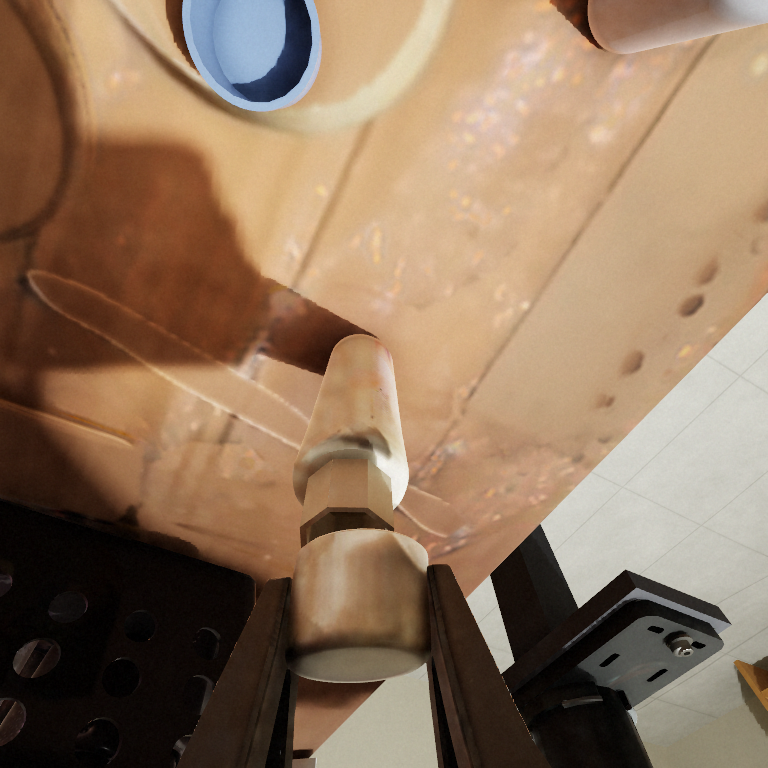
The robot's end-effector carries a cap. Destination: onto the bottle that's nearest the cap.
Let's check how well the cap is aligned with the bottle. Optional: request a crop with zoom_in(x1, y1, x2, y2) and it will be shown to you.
zoom_in(230, 440, 480, 690)
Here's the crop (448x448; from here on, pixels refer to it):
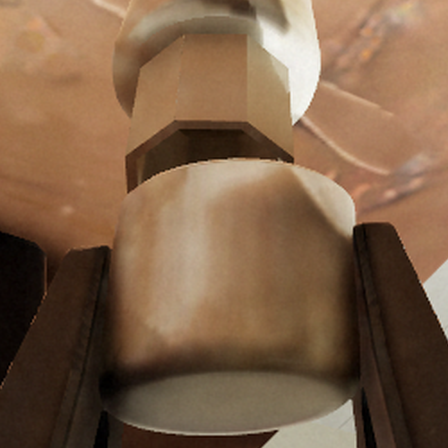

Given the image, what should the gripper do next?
Tilt the cap's rear end 15.9° closer to the camera, pivoting on its leading end. Shift the cap 3 mm left and 3 mm farther from the camera. Then push it straight on.

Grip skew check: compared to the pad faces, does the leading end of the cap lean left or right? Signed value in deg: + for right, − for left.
3.1
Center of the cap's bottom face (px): (236, 208)
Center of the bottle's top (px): (209, 181)
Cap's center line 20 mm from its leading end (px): (231, 405)
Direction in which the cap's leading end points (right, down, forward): [-0.01, -0.71, 0.71]
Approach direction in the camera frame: [-0.03, -0.49, 0.87]
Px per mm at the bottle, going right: 7.9
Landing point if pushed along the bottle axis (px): (237, 166)
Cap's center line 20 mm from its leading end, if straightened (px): (234, 381)
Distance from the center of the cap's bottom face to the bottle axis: 4 mm
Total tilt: 15.9°
